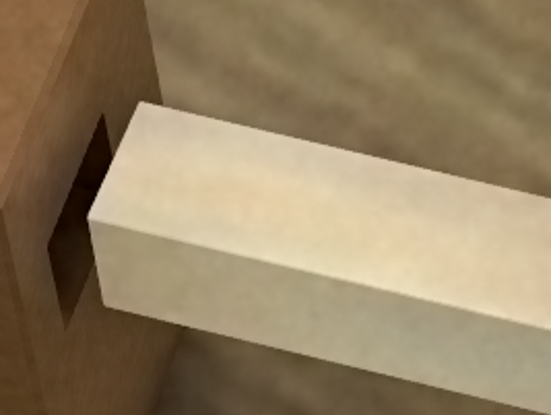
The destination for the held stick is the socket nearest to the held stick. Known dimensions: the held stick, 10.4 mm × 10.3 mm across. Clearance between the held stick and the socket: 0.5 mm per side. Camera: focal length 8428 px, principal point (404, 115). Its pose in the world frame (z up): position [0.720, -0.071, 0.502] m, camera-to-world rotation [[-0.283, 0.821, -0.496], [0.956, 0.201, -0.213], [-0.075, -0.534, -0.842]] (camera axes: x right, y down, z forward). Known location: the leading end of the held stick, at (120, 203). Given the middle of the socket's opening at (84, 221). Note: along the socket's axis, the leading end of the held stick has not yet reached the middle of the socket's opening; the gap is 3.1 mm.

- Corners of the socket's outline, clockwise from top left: (103, 109), (120, 197), (65, 333), (46, 246)
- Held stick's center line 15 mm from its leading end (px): (329, 253)
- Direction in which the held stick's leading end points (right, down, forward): [-0.94, -0.22, 0.26]
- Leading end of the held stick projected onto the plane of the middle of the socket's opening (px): (78, 192)

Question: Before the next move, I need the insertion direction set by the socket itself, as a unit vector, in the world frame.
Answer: [-0.04, -1.00, 0.00]

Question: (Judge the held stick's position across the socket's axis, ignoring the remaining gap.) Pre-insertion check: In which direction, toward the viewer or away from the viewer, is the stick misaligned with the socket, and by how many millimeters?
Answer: Toward the viewer, 3 mm

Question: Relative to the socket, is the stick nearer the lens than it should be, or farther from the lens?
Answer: Nearer

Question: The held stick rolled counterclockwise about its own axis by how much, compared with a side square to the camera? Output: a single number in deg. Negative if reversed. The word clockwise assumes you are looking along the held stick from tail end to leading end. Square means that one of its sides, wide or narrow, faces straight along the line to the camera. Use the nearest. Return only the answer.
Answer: -34

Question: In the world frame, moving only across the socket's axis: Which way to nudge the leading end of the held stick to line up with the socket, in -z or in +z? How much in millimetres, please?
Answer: 4 mm -z

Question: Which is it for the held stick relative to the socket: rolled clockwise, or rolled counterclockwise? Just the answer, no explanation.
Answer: Clockwise
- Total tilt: 2°
